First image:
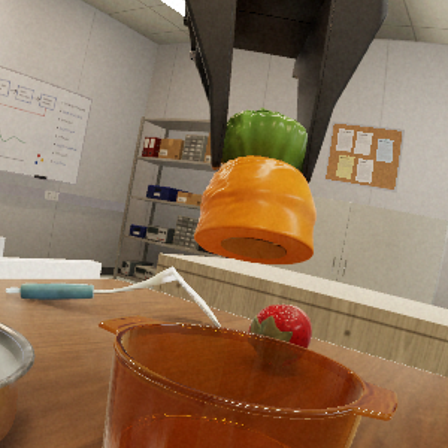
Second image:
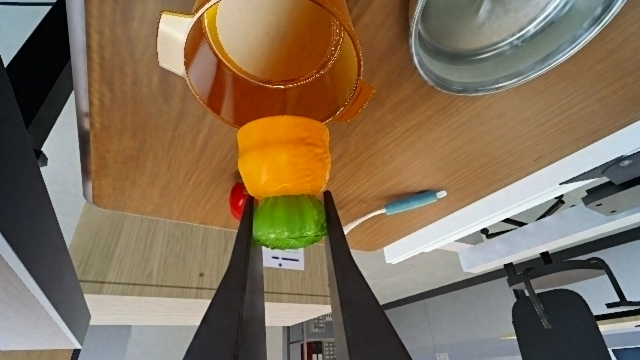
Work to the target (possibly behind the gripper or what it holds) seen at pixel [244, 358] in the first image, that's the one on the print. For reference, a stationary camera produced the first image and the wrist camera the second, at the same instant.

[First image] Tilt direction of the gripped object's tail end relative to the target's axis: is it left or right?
left

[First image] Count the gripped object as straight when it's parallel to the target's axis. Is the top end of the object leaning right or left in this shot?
Left.

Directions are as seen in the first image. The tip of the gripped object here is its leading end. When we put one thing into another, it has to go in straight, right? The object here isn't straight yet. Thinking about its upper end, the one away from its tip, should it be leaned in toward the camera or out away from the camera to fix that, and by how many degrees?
In toward the camera, 18 degrees.

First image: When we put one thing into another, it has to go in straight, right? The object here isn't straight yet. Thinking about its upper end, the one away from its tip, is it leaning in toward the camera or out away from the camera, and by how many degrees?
Out away from the camera, 18 degrees.

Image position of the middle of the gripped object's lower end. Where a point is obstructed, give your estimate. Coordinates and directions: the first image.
(252, 249)

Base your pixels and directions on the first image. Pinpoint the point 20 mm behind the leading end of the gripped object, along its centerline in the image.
(261, 190)

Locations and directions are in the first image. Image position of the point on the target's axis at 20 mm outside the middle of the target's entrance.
(257, 297)

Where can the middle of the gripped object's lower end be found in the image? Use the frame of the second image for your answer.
(284, 134)

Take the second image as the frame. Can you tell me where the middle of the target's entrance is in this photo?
(274, 79)

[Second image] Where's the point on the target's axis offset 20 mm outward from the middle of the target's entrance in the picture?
(273, 109)

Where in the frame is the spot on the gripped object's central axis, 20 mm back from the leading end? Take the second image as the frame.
(286, 180)

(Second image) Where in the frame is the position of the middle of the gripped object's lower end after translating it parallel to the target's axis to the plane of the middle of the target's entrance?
(283, 79)

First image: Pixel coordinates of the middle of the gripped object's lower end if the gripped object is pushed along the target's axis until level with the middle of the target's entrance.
(230, 355)
